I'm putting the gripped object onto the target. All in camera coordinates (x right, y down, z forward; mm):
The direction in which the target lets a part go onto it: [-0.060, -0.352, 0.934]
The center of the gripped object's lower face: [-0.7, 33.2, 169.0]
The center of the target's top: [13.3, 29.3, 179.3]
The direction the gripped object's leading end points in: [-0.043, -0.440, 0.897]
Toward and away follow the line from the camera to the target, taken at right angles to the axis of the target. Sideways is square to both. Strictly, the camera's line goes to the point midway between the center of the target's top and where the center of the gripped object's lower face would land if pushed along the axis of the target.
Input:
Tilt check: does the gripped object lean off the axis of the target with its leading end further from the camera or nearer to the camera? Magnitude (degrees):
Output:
nearer, 5°

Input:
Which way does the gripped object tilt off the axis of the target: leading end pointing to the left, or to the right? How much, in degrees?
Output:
right, 2°

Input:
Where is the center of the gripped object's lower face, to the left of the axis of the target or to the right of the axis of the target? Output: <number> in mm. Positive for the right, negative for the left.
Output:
-14.5
